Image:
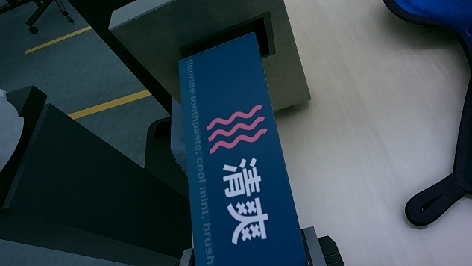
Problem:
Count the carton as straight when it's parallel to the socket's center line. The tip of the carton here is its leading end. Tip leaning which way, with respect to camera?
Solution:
Toward the camera.
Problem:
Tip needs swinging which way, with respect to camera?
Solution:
Away from the camera.
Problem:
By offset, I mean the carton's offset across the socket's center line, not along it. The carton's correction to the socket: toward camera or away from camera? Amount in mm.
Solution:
Toward camera, 2.2 mm.
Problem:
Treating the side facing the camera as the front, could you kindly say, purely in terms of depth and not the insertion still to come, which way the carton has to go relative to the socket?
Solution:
Toward the front
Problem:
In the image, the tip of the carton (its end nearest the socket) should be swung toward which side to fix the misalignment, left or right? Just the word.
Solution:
right
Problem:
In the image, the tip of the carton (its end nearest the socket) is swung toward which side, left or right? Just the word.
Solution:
left
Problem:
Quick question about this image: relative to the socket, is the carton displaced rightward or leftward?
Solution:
It's displaced leftward.
